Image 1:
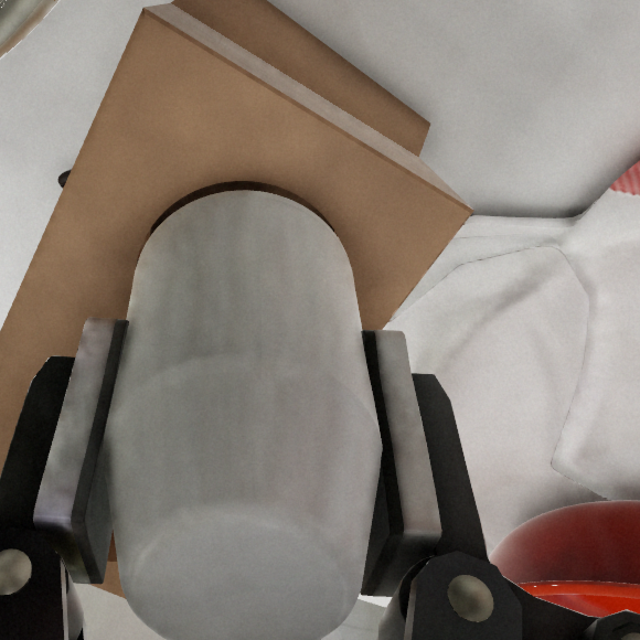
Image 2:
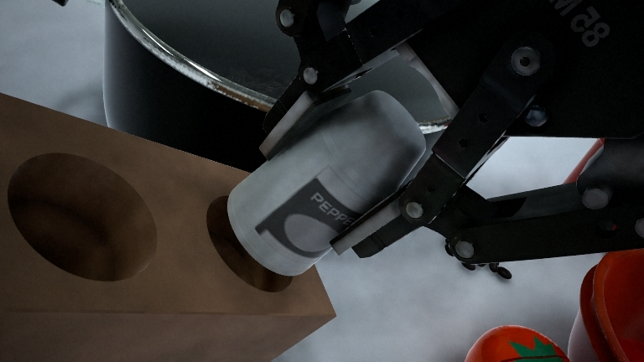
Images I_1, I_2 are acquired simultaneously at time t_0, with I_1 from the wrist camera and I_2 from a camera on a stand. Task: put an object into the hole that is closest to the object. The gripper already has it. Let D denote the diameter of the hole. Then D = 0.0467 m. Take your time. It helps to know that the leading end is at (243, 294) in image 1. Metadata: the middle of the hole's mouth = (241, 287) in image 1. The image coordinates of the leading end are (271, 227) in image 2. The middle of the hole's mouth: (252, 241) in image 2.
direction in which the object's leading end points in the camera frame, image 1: [0.03, -0.55, 0.83]
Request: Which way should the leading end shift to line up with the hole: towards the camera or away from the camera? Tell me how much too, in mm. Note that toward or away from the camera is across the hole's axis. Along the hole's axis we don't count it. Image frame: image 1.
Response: away, 2.6 mm
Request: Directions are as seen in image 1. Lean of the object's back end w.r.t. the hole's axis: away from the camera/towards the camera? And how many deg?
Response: away, 5 degrees
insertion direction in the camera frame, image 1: [0.03, -0.48, 0.88]
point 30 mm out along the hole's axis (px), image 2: (303, 199)
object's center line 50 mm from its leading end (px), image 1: (241, 468)
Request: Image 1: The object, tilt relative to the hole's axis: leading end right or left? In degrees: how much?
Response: 0 degrees
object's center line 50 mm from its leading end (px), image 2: (359, 154)
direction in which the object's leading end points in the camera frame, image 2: [-0.68, 0.57, 0.46]
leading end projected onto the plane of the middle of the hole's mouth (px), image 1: (243, 276)
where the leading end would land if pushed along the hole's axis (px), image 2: (256, 240)
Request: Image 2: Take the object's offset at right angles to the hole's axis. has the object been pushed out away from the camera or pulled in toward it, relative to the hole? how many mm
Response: pushed out away from the camera, 2.6 mm
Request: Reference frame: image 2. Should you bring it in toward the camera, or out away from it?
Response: In toward the camera
